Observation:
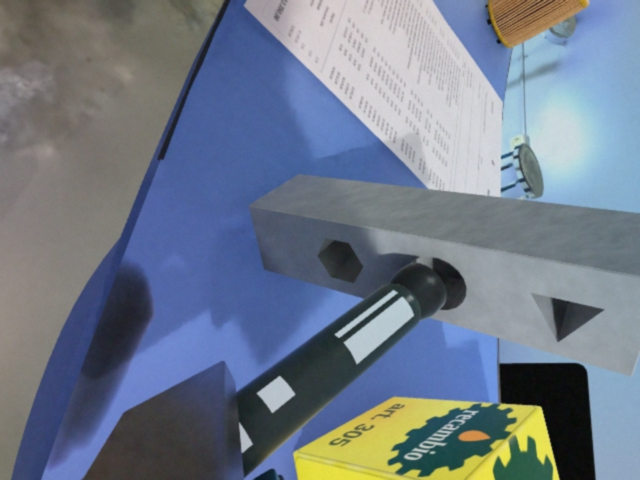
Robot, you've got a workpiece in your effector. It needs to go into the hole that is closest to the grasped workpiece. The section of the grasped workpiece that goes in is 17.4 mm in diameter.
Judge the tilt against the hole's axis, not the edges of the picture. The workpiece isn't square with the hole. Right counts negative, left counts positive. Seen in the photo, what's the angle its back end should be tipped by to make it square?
-11.4°
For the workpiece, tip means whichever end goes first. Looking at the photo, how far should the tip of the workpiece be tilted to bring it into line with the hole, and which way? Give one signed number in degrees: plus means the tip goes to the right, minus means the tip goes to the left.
-11.4°
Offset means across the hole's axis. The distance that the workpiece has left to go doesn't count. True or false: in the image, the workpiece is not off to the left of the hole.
False
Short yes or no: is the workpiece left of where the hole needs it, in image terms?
Yes
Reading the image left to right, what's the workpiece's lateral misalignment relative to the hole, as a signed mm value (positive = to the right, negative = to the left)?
-2.2 mm
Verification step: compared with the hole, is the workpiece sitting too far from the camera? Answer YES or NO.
NO
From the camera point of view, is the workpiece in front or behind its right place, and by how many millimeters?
In front, 1.0 mm
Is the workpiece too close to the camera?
Yes.
